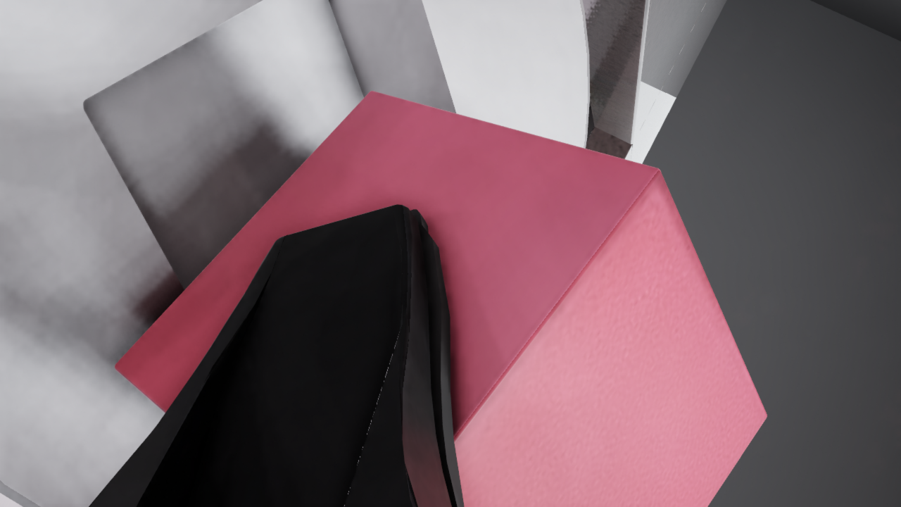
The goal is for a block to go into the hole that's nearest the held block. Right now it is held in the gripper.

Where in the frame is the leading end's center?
[344, 327]
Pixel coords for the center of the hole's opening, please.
[321, 169]
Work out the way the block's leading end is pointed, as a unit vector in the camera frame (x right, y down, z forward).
[-0.66, -0.27, 0.71]
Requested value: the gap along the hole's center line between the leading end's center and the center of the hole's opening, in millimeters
7.3 mm
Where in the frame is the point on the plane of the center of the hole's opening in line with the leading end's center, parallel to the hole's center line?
[320, 314]
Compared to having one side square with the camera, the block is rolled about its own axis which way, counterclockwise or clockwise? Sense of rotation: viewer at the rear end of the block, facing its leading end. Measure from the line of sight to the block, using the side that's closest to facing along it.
clockwise
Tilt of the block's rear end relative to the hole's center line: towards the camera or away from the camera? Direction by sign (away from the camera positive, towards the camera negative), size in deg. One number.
-1
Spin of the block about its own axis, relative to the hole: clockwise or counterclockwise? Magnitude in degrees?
counterclockwise, 14°
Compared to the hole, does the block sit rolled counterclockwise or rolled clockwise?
counterclockwise
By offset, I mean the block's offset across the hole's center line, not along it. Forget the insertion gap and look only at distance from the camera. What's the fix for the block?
Move it toward the camera.
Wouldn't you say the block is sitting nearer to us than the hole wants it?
No
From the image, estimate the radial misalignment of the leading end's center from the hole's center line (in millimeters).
27.1 mm
